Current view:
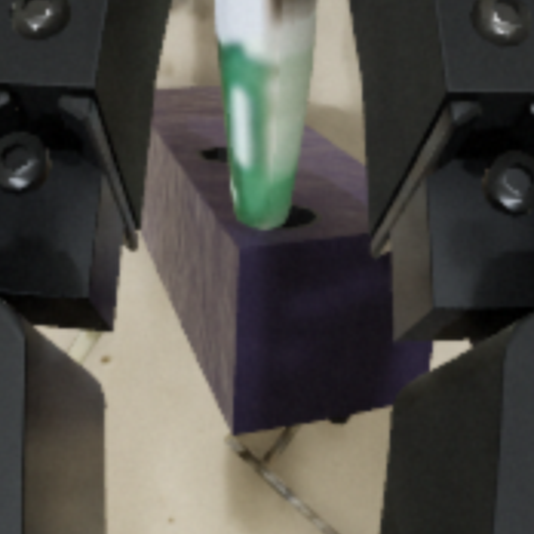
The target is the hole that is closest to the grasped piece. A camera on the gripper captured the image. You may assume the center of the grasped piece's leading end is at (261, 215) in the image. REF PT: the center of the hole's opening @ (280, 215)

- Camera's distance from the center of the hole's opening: 13.9 cm
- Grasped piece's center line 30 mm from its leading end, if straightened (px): (267, 38)
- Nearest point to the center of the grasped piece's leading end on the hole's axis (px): (281, 203)
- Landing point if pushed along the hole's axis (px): (260, 228)

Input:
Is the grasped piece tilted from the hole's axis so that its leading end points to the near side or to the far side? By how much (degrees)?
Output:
Far side, 23°

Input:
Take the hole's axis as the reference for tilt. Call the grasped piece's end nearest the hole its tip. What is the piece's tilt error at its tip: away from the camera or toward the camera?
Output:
The tip is off by 23° away from the camera.

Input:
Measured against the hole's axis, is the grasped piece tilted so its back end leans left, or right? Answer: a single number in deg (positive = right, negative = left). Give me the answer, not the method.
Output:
0

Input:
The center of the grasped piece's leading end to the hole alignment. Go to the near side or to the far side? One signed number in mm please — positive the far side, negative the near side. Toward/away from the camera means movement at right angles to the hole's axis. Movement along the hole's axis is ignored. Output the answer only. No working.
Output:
6.1

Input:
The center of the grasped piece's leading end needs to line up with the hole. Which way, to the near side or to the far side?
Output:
Far side
